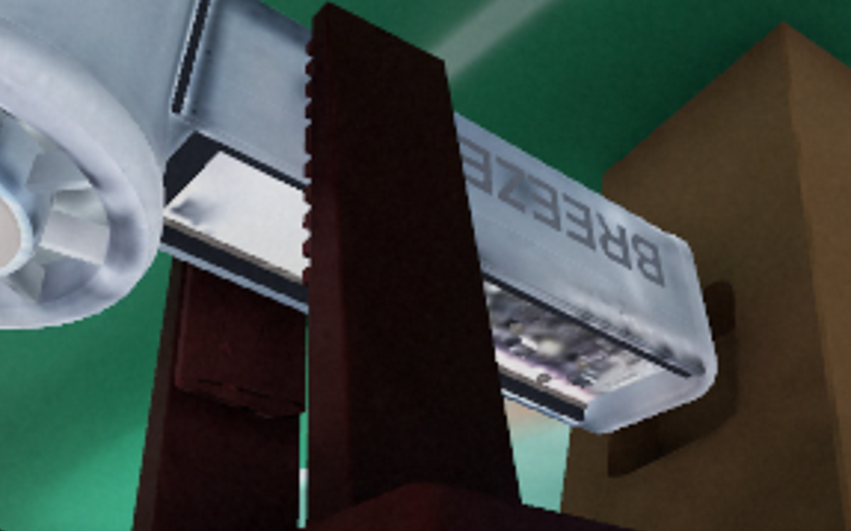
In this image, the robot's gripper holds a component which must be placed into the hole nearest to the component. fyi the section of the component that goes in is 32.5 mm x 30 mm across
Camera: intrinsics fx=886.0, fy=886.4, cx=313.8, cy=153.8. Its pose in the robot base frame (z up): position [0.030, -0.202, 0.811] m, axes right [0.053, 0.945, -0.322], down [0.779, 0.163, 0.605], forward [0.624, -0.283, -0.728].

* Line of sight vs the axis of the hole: 60°
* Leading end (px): (638, 335)
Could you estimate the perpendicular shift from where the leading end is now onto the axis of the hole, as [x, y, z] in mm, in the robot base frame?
[1.5, -0.9, 2.6]
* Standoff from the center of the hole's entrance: 9 mm
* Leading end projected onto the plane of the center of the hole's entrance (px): (677, 361)
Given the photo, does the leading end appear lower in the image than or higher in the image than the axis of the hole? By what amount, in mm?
Higher, 3 mm
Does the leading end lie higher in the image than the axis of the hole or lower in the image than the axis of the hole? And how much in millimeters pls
Higher, 3 mm
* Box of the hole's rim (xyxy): [605, 269, 738, 485]
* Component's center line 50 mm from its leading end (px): (430, 232)
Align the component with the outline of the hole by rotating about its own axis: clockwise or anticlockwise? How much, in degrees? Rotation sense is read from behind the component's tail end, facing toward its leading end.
Anticlockwise, 1°
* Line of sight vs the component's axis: 45°
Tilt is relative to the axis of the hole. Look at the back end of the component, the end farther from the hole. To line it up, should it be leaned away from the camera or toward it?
Away
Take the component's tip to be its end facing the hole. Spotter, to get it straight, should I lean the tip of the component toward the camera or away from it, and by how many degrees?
Toward the camera, 18°
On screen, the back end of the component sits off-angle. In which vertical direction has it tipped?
Down
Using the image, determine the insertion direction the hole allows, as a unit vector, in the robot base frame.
[0.52, 0.85, 0.00]
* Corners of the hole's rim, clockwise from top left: (618, 344), (733, 269), (738, 419), (605, 485)
